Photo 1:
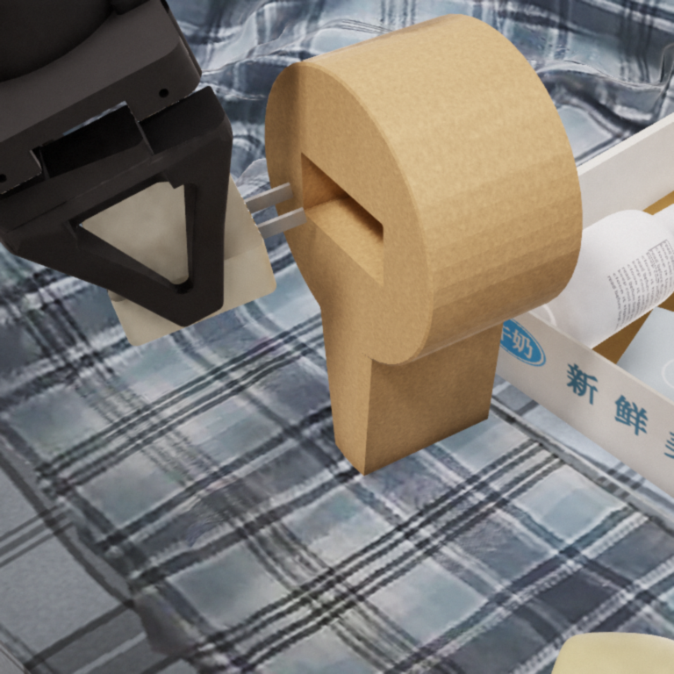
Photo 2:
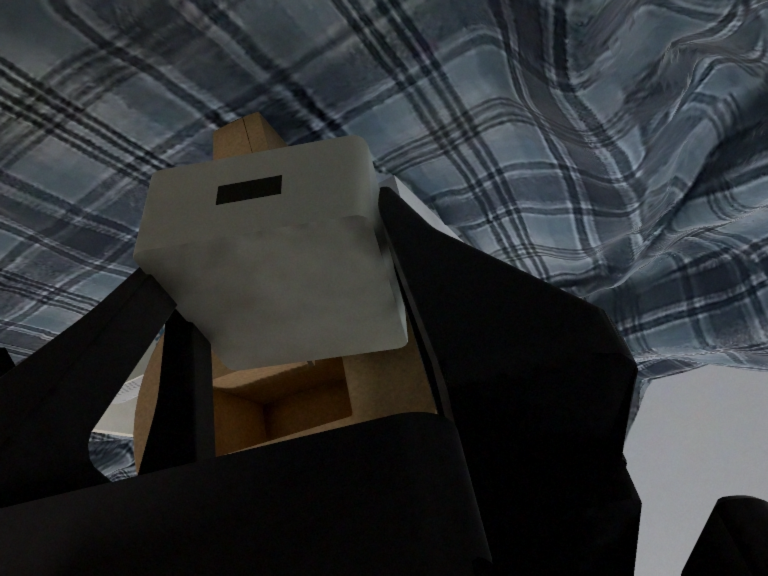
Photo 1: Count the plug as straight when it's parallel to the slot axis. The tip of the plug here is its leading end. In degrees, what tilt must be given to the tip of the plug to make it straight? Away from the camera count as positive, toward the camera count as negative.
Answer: +16°

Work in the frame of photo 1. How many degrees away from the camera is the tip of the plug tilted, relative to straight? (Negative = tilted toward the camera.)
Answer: -16°

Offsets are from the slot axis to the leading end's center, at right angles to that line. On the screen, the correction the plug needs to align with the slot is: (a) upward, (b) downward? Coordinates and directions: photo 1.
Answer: (b) downward

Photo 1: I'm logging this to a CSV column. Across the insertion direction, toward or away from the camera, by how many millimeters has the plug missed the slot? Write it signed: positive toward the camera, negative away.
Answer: -21.1
